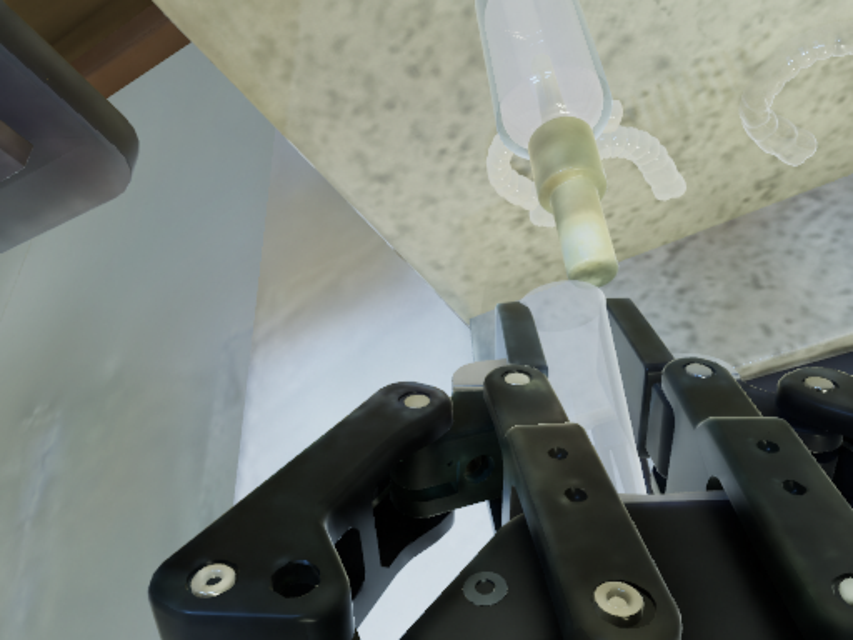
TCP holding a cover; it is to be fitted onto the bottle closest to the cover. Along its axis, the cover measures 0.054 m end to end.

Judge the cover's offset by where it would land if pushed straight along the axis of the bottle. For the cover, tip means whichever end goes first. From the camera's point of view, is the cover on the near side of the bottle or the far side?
The far side.
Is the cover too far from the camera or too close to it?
Too far from the camera, by 3.5 mm.
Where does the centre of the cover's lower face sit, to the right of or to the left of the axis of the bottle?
left
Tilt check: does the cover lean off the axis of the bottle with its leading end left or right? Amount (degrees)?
1.1° right
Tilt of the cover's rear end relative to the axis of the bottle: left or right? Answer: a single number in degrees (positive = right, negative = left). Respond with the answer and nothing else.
-1.1
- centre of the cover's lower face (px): (560, 307)
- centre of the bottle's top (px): (593, 275)
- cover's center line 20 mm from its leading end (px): (573, 378)
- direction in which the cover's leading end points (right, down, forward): [-0.03, -0.82, 0.58]
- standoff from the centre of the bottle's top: 4.4 mm
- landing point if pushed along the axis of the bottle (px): (557, 293)
